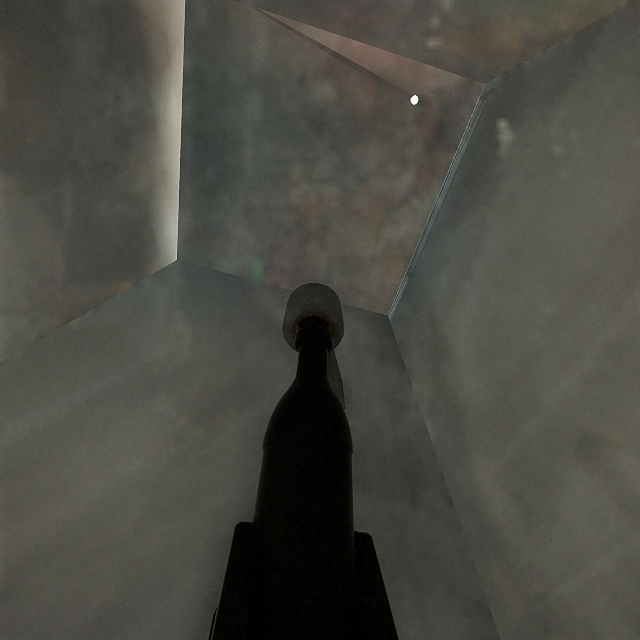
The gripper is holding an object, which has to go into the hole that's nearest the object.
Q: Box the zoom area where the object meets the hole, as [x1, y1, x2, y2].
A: [230, 250, 450, 470]
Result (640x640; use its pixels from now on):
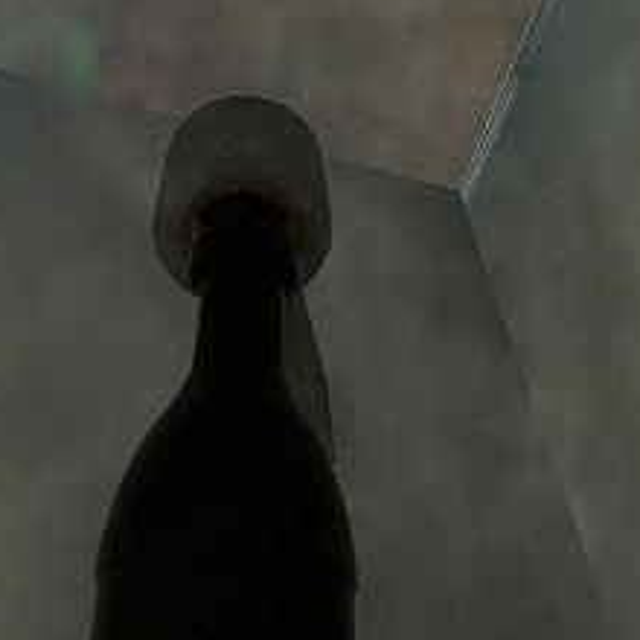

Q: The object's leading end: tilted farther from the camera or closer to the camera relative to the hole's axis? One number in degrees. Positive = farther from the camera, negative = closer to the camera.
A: -23

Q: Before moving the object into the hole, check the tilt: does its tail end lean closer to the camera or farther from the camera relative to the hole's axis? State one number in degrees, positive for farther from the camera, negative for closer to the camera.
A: +23

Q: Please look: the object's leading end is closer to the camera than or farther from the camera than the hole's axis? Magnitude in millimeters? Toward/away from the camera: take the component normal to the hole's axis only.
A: Closer, 6.5 mm

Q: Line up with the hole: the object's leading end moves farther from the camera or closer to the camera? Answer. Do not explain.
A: Farther

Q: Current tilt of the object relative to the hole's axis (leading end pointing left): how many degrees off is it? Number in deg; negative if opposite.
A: -2

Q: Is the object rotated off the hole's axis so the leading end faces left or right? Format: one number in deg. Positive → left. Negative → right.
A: -2

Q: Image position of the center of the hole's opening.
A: (242, 235)

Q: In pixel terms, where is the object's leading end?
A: (244, 249)

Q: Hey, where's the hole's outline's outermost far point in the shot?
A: (241, 277)

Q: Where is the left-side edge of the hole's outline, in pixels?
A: (191, 234)

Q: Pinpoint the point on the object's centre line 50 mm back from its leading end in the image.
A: (225, 586)

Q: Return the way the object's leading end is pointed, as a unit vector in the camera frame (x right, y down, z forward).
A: [0.03, -0.78, 0.62]

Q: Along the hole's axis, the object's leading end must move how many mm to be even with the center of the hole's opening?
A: 15.5 mm

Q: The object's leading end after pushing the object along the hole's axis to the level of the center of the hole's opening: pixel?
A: (245, 203)

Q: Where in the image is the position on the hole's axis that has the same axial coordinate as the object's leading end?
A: (241, 283)
